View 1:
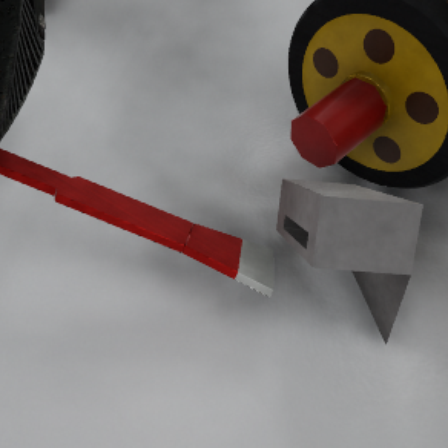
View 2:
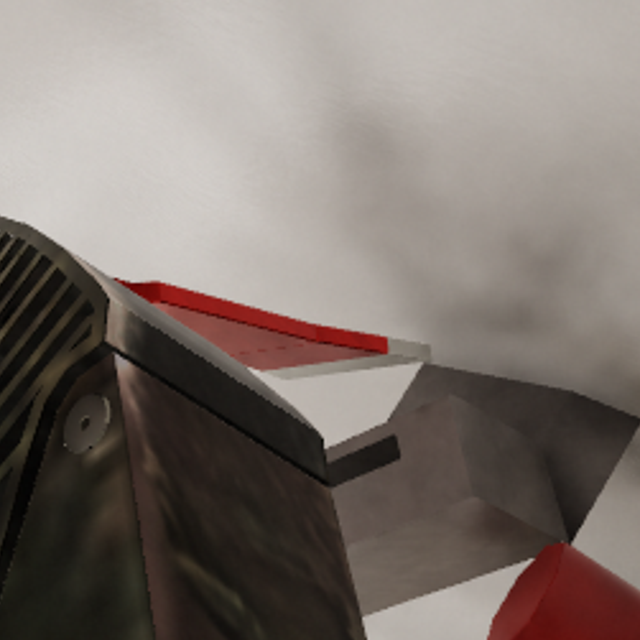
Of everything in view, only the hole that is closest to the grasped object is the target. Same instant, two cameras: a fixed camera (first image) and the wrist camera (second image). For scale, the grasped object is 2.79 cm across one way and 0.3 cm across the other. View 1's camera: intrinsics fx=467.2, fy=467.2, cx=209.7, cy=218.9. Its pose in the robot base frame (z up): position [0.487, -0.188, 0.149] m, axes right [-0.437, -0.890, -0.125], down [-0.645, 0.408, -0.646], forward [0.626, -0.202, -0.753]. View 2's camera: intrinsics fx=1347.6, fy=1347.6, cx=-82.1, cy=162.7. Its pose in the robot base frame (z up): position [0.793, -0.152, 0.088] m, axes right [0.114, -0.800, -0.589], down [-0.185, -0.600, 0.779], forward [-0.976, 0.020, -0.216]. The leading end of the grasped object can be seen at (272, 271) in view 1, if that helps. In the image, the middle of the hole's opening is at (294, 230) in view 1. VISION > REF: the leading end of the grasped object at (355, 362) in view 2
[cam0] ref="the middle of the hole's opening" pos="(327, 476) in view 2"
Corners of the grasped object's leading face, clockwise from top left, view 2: (283, 364), (430, 343), (432, 361), (284, 380)
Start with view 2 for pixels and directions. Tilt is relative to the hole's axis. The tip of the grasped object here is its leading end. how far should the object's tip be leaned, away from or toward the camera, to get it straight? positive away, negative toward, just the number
-16°
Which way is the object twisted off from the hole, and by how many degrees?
Clockwise, 15°
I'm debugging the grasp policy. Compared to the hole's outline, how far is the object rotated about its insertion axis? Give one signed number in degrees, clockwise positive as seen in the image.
15°
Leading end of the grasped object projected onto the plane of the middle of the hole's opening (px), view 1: (280, 272)
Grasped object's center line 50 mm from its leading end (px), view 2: (196, 323)
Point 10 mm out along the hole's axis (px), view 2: (289, 458)
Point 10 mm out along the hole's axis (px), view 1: (261, 227)
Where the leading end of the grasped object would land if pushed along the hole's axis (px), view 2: (364, 368)
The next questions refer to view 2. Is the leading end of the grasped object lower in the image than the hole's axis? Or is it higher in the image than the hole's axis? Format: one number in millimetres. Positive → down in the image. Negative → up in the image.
-20
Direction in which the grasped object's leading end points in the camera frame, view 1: [0.92, 0.38, 0.04]
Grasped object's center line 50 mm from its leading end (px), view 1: (131, 214)
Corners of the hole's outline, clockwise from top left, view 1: (285, 214), (308, 232), (306, 249), (283, 228)
